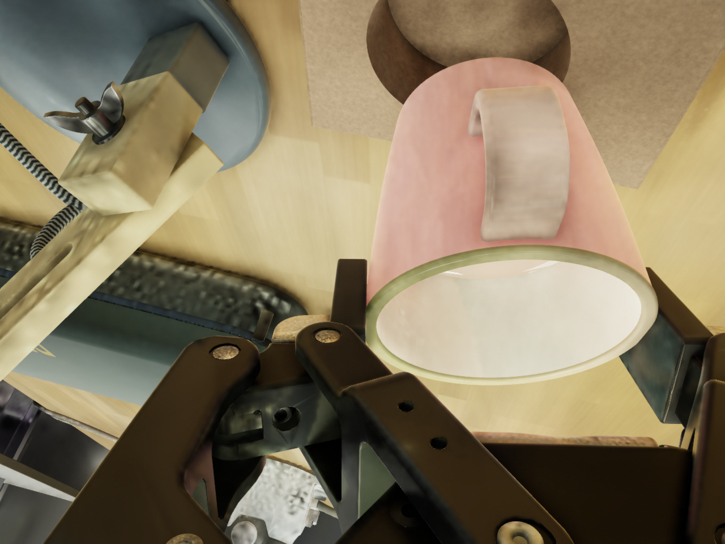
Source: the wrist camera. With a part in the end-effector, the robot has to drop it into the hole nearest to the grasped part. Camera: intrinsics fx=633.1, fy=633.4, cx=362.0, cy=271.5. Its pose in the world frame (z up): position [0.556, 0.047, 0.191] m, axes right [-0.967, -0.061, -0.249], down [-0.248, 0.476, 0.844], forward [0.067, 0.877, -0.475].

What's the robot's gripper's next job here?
Tilt the part's back end 13 degrees left and 3 degrees away from the camera, pivoting on its leading end. Move the part 10 mm left and 4 mm toward the camera. Then guide it straight in.

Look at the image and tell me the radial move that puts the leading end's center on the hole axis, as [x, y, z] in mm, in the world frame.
[10.0, -3.9, 0.0]

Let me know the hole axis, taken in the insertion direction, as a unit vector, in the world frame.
[0.00, 0.00, -1.00]

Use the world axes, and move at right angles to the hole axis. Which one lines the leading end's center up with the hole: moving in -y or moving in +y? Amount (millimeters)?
-y, 4 mm

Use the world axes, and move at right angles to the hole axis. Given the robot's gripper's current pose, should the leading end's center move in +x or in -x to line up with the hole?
+x
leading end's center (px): (482, 124)
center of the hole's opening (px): (464, 55)
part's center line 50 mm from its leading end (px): (498, 271)
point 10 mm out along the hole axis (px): (458, 78)
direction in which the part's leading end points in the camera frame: [0.03, -0.85, 0.53]
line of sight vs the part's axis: 45 degrees
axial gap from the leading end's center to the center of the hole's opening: 21 mm
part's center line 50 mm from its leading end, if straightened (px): (451, 271)
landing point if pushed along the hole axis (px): (494, 73)
